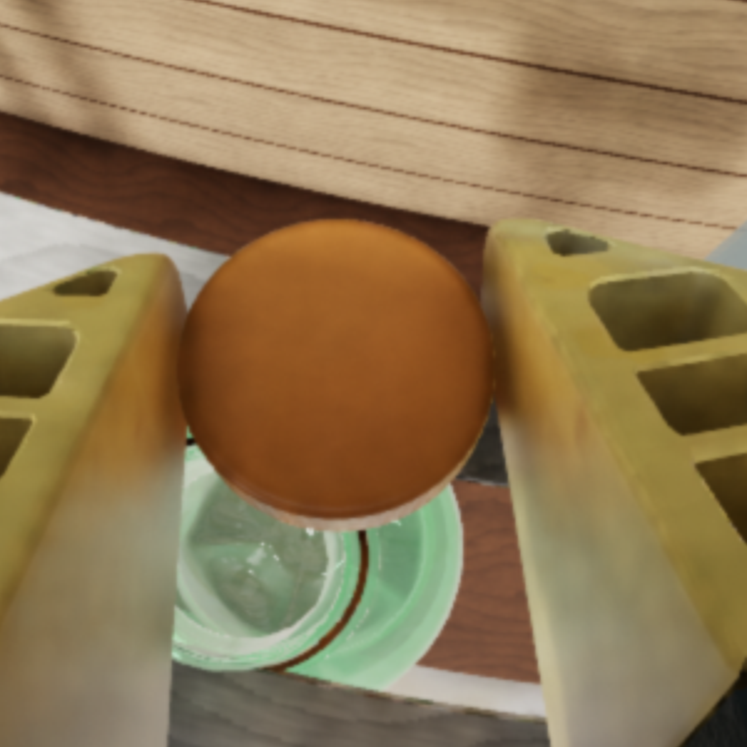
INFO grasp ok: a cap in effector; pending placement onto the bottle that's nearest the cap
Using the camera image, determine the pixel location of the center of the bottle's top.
[220, 557]
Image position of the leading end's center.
[337, 389]
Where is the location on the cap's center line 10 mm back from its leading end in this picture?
[335, 367]
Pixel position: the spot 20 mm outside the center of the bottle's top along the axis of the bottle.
[187, 565]
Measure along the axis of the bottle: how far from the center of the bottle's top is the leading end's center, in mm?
Hard to tell when looking along the axis: about 0 to 9 mm. A look from the side would help.
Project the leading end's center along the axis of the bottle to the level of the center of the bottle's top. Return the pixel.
[338, 392]
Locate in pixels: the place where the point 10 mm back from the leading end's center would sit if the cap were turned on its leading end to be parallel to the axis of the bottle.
[335, 375]
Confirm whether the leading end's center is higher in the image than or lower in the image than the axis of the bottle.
Higher
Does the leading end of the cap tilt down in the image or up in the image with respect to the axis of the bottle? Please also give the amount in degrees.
4.6° down
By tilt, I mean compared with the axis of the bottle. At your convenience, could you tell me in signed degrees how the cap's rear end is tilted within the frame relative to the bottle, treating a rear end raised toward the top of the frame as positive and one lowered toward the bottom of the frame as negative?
+4.6°
